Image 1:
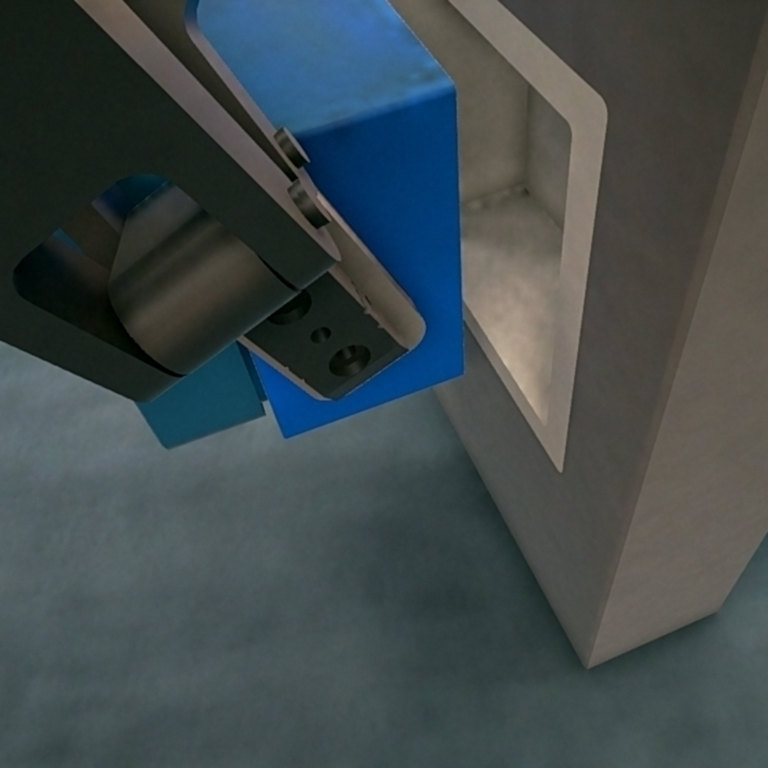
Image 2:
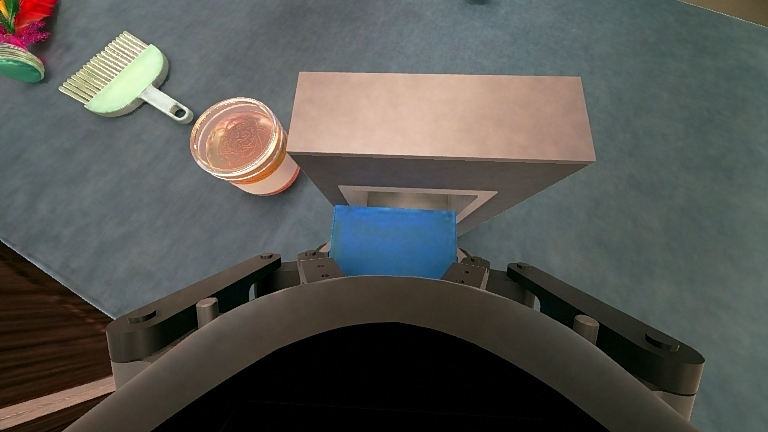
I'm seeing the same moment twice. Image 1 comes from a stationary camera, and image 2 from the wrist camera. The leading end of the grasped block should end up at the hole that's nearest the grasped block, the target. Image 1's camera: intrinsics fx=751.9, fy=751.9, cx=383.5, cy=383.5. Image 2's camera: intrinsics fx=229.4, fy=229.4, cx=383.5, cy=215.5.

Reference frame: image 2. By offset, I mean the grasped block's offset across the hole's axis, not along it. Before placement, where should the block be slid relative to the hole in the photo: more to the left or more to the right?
It should be slid more to the right.
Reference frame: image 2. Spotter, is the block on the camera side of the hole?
Yes
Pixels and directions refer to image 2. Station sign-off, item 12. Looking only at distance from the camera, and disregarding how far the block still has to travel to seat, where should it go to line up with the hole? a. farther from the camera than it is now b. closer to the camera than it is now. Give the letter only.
a
